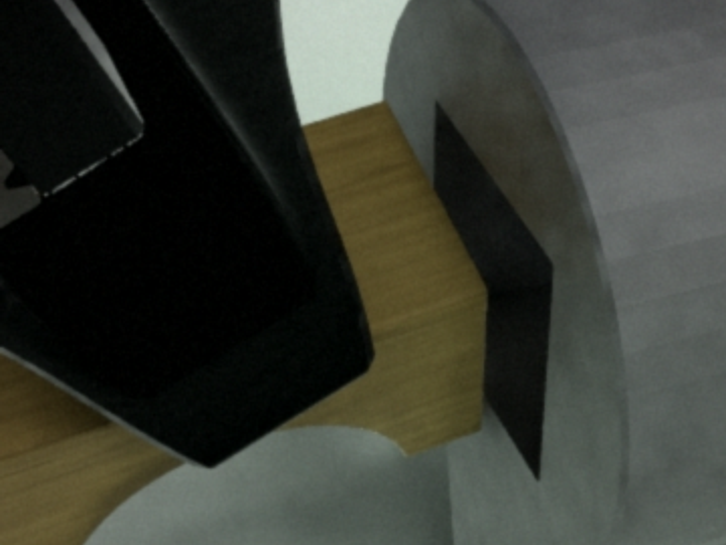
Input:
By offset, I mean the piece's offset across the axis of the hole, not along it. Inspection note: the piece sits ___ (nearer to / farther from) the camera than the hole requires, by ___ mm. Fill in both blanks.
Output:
Farther from, 8.1 mm
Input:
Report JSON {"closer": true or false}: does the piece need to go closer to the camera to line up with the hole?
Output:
{"closer": true}
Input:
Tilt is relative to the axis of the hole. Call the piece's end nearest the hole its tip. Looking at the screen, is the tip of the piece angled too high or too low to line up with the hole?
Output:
Too high
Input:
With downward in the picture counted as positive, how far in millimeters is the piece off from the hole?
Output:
-3.7 mm
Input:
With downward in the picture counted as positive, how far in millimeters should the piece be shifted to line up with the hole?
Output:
+3.7 mm
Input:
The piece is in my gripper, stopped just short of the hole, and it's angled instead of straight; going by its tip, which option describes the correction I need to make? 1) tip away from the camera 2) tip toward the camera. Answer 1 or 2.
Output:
1
